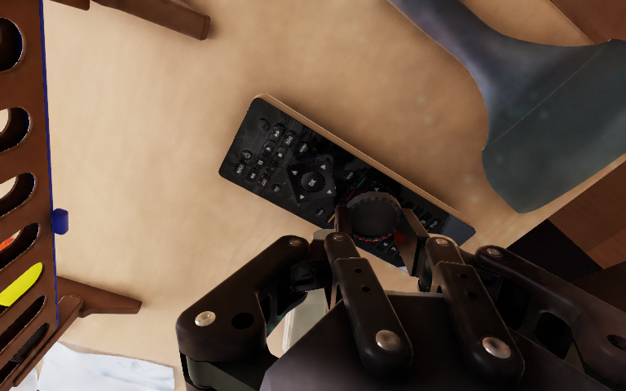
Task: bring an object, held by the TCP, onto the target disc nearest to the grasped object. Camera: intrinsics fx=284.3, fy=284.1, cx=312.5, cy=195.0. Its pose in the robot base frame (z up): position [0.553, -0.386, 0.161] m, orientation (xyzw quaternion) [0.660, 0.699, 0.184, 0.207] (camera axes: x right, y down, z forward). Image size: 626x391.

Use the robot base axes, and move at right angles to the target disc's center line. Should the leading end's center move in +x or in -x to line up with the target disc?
+x
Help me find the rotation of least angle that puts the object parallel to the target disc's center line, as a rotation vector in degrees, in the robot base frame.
[0, -5, 0]
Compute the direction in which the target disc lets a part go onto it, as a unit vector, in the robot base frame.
[0.00, 0.00, -1.00]
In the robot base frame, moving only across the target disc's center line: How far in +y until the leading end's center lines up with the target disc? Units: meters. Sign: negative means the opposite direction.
0.0029
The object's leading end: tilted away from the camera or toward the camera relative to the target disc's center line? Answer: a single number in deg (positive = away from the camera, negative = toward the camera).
-5
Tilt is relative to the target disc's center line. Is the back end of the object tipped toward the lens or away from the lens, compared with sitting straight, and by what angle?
Away from the lens, 5°
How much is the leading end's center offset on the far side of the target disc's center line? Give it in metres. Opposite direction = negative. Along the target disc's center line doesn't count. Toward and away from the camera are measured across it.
-0.0092
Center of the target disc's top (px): [373, 221]
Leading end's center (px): [371, 213]
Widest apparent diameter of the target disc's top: 55 px
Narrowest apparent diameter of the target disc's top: 43 px
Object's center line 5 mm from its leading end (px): [372, 219]
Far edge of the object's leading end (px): [376, 233]
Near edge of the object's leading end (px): [366, 191]
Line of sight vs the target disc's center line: 38 degrees
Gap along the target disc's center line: 0.0039 m
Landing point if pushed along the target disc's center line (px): [371, 209]
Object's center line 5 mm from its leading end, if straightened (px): [373, 218]
